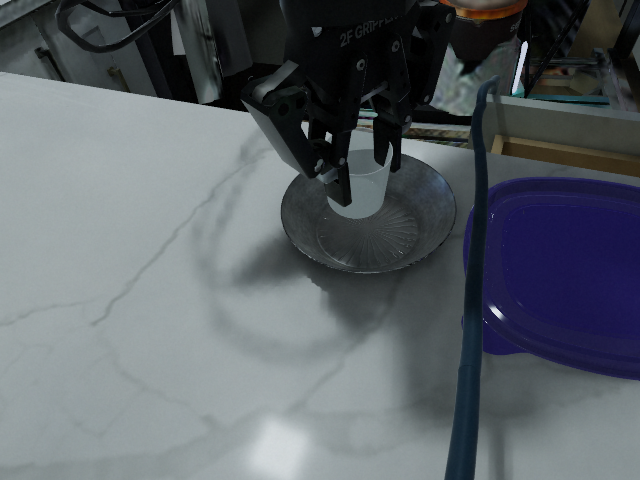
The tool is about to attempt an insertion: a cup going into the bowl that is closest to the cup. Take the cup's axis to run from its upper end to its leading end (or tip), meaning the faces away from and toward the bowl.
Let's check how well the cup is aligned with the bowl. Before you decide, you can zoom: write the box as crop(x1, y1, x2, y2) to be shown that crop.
crop(180, 30, 520, 370)
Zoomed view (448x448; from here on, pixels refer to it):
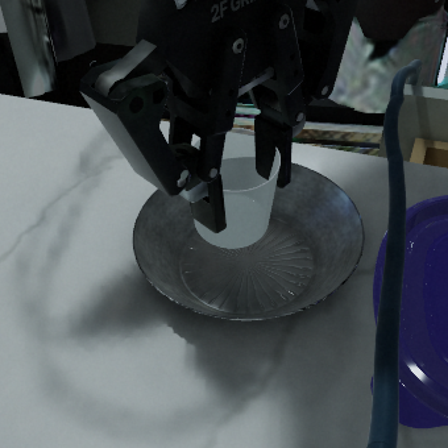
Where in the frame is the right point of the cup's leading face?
(268, 220)
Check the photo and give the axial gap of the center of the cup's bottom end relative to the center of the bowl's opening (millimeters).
5.2 mm
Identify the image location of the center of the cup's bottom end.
(231, 220)
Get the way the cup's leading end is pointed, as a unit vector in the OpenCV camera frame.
[0.03, 0.58, 0.82]
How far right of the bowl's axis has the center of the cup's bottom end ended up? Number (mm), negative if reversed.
-8.4
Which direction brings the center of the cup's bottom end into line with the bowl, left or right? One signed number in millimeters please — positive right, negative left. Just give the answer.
8.4
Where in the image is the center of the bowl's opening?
(245, 227)
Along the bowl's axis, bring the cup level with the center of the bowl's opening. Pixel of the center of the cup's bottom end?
(231, 227)
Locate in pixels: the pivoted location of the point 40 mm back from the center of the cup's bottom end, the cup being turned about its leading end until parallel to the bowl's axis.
(229, 165)
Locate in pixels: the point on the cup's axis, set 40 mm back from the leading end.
(233, 170)
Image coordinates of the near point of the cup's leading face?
(231, 249)
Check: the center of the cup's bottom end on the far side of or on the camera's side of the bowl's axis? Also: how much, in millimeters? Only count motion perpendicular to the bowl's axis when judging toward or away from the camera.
Far side, 0.8 mm
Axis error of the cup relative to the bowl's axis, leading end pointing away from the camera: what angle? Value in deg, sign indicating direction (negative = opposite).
6
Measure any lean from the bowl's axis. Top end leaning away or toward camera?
toward
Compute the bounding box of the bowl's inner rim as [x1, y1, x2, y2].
[134, 158, 362, 316]
